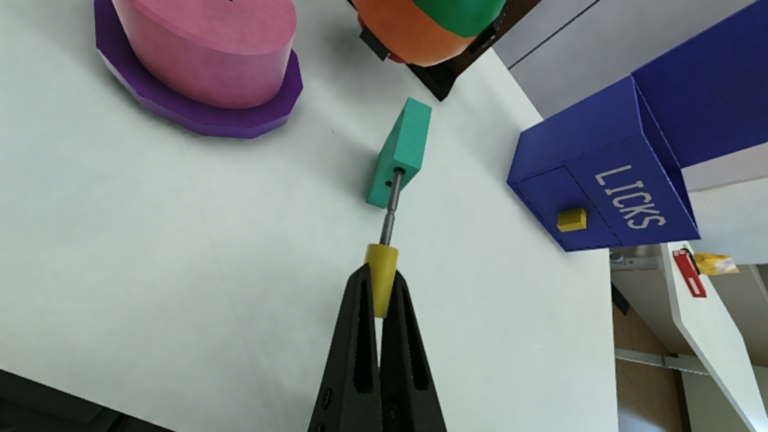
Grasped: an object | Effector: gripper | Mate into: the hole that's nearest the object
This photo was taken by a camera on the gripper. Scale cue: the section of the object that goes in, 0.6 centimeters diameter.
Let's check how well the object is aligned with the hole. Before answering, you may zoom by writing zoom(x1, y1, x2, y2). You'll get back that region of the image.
zoom(350, 130, 450, 230)
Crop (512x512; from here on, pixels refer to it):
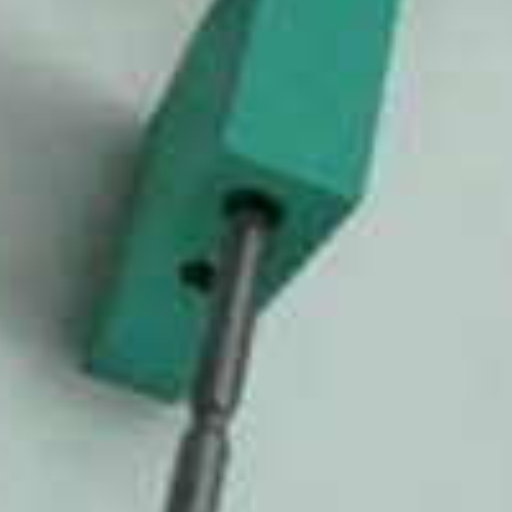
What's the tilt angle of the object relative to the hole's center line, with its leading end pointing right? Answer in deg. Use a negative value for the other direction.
-1
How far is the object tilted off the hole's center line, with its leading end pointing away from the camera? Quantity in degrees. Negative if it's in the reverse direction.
-7
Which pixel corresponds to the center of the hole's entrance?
(252, 210)
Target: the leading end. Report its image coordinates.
(252, 213)
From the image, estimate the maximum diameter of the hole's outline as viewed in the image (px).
67
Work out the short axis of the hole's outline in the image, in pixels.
39
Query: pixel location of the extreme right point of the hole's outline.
(285, 217)
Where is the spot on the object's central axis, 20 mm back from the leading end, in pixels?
(220, 367)
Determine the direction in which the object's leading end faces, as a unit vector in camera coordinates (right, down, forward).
[0.20, -0.94, 0.28]
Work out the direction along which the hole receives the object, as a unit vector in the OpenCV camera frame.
[0.21, -0.89, 0.40]
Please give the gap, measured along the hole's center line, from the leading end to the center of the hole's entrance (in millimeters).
1
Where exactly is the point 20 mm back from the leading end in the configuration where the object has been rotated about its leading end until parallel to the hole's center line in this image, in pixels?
(219, 358)
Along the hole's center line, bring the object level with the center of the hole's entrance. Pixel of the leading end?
(253, 207)
